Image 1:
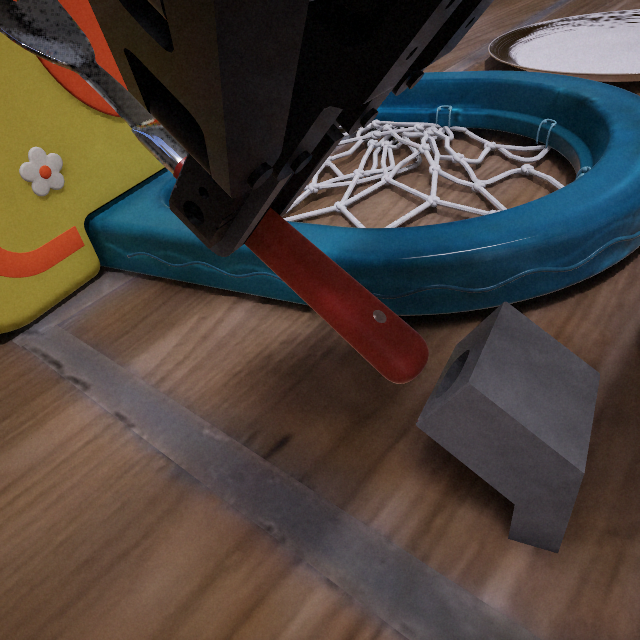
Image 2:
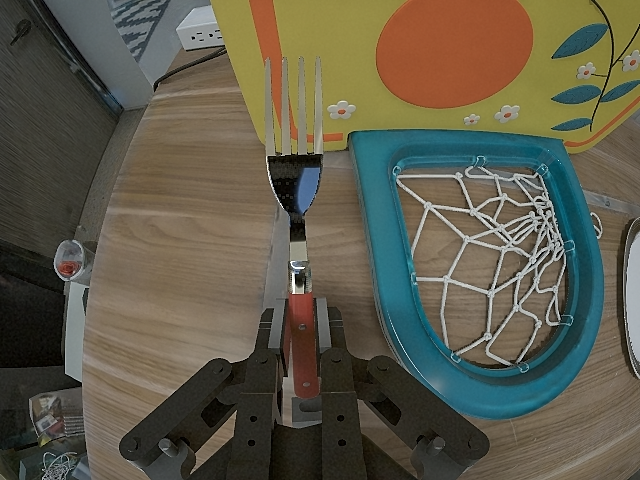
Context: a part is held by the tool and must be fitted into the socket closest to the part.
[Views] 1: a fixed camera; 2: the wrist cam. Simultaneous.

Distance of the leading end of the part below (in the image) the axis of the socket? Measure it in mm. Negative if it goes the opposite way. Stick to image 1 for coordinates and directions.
5
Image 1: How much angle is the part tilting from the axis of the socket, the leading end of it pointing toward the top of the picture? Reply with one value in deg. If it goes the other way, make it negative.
-4
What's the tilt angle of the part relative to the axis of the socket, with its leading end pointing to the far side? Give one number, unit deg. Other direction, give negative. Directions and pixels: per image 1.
2
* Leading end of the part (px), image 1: (420, 371)
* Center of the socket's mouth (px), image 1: (452, 373)
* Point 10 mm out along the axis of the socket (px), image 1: (423, 350)
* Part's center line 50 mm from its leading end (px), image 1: (286, 249)
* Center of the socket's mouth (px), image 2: (312, 405)
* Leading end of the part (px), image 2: (307, 395)
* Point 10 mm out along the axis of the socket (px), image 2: (311, 397)
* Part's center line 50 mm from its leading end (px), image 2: (303, 344)
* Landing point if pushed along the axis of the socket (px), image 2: (308, 401)
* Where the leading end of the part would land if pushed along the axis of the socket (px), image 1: (440, 387)
